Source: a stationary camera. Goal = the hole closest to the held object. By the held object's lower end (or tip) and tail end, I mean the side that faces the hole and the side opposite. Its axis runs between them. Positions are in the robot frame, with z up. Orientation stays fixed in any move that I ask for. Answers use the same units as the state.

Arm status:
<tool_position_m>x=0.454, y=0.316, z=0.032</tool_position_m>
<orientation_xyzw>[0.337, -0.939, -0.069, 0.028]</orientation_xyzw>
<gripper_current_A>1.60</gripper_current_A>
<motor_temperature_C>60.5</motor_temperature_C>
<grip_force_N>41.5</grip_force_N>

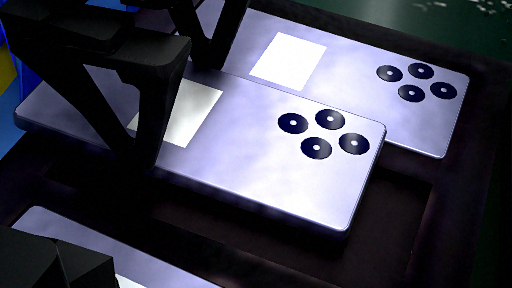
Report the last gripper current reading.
1.60 A

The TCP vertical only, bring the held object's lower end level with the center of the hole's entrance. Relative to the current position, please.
x=0.000, y=0.000, z=-0.005
